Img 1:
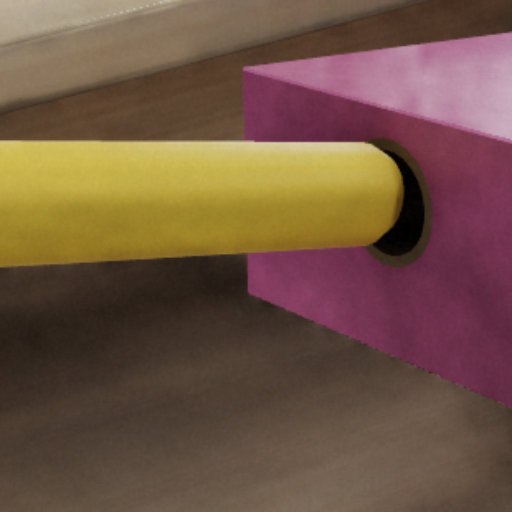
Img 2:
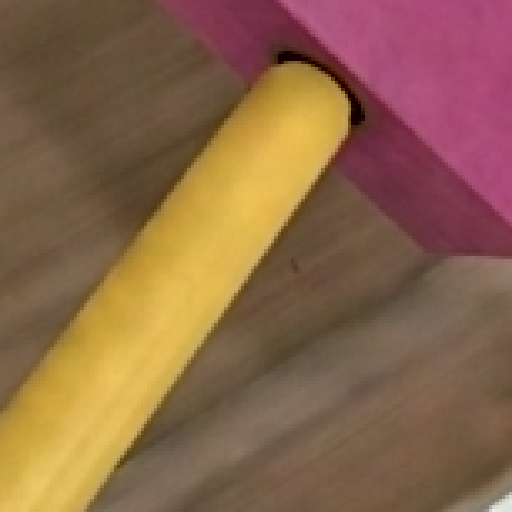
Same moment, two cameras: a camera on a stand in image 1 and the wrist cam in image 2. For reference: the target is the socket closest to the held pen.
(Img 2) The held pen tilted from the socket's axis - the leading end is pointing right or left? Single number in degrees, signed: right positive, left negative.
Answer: -1
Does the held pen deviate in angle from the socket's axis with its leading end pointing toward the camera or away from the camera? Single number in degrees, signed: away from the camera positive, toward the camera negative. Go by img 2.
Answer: 8
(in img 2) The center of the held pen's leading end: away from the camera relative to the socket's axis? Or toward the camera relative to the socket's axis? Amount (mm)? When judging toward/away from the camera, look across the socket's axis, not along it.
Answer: 1.8 mm toward
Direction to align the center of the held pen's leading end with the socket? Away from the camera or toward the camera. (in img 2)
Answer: away
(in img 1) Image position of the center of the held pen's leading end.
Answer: (377, 193)
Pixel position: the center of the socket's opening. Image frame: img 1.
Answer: (388, 203)
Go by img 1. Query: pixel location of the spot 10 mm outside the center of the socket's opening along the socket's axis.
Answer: (333, 215)
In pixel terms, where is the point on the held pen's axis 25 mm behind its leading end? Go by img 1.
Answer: (231, 197)
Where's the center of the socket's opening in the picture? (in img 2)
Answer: (320, 87)
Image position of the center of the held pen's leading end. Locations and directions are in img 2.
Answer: (315, 89)
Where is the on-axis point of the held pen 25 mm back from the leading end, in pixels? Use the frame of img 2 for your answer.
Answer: (216, 226)
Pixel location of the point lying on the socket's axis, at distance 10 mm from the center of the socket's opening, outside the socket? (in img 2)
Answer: (279, 141)
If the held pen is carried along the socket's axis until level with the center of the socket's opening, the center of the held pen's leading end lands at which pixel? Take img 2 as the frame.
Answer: (320, 82)
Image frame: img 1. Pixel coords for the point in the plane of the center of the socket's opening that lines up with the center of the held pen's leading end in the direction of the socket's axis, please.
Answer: (384, 191)
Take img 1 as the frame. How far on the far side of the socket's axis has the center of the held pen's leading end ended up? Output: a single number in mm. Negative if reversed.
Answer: 0.3
